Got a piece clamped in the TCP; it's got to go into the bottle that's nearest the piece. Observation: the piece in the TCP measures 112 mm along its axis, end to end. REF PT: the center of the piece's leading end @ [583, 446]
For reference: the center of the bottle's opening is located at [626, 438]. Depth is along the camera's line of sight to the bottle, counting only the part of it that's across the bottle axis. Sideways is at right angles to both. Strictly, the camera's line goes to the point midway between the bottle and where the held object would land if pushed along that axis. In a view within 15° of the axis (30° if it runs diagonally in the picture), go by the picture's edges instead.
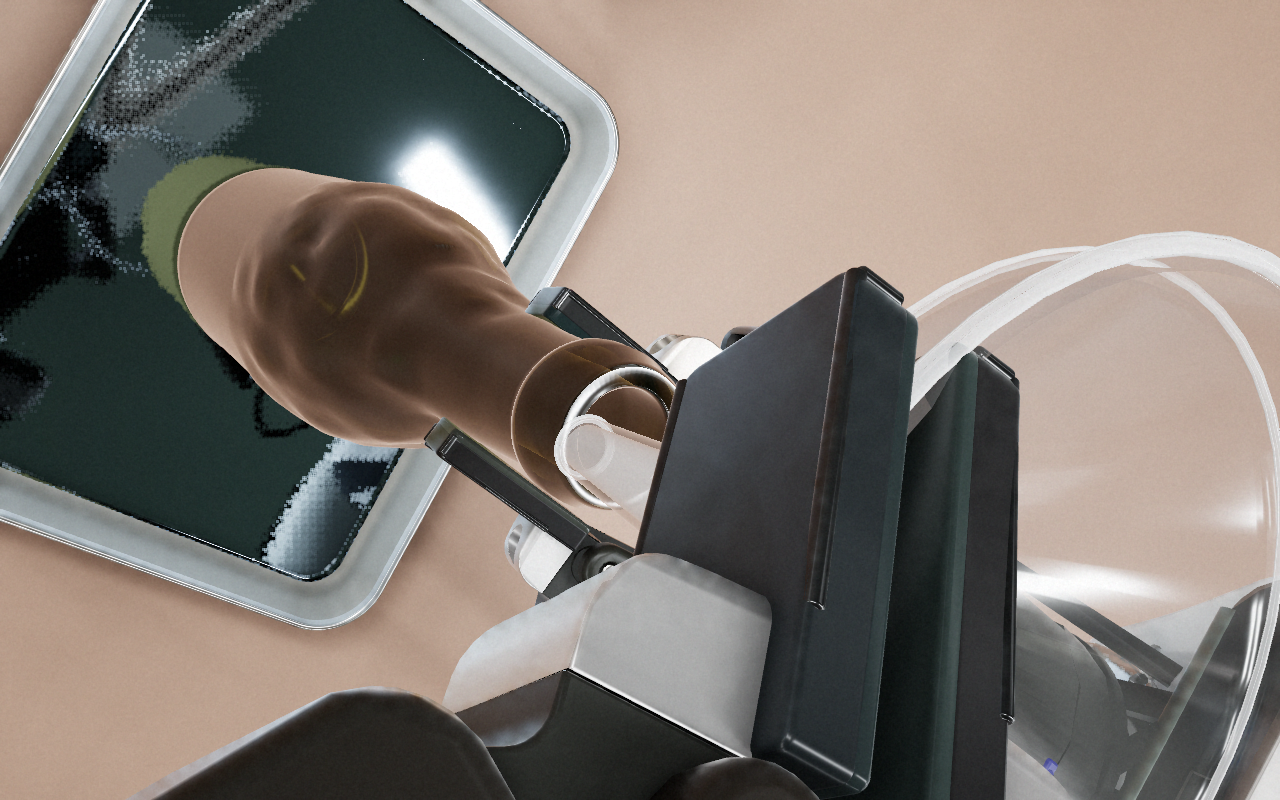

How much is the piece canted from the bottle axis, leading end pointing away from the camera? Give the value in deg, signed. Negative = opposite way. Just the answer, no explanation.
-1

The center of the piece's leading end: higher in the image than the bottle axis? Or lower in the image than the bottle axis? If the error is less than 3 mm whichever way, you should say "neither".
lower

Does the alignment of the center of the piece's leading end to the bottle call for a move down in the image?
no

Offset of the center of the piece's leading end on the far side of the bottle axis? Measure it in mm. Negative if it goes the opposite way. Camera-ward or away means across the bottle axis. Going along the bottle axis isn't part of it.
-8.9

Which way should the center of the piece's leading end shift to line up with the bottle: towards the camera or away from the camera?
away

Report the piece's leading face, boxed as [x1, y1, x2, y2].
[552, 413, 612, 479]

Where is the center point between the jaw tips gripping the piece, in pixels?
[836, 387]

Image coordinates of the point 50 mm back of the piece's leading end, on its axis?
[743, 537]

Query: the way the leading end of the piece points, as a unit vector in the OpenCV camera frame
[-0.50, -0.23, 0.83]

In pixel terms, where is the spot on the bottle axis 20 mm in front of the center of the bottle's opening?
[682, 467]

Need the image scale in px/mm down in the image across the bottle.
5.3

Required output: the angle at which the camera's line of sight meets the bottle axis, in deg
33°

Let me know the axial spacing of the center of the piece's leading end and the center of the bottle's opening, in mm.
2.1 mm

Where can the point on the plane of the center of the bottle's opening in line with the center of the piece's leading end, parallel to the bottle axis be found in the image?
[577, 443]
